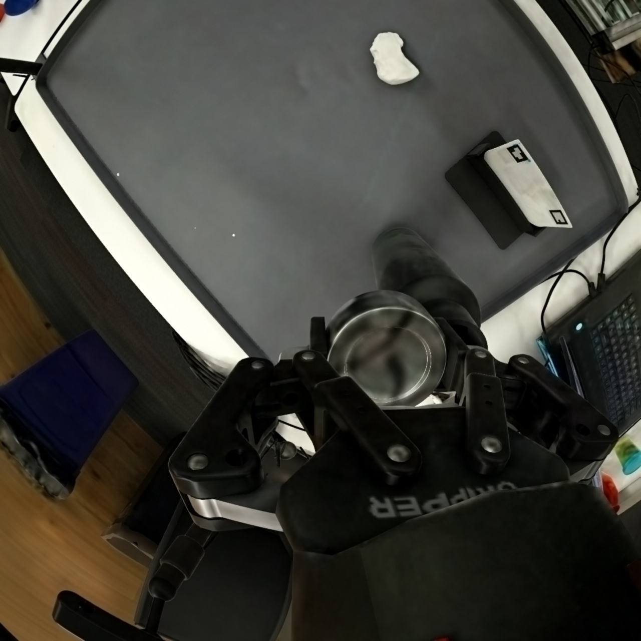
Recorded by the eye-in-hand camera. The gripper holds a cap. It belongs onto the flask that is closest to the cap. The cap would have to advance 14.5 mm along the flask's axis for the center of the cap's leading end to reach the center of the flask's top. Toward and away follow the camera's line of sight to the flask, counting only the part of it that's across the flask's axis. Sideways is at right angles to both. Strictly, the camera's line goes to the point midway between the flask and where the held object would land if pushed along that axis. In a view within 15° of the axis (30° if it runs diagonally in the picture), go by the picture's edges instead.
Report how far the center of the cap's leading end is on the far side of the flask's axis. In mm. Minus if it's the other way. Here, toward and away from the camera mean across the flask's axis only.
-31

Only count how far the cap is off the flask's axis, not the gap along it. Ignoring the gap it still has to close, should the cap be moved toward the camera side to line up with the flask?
No
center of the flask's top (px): [448, 358]
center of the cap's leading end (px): [380, 344]
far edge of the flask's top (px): [456, 390]
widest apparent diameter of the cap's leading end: 113 px
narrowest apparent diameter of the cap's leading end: 99 px
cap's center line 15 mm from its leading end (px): [385, 358]
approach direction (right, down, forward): [0.10, -0.42, 0.90]
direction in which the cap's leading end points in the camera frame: [-0.01, -0.39, 0.92]
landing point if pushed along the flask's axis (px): [378, 331]
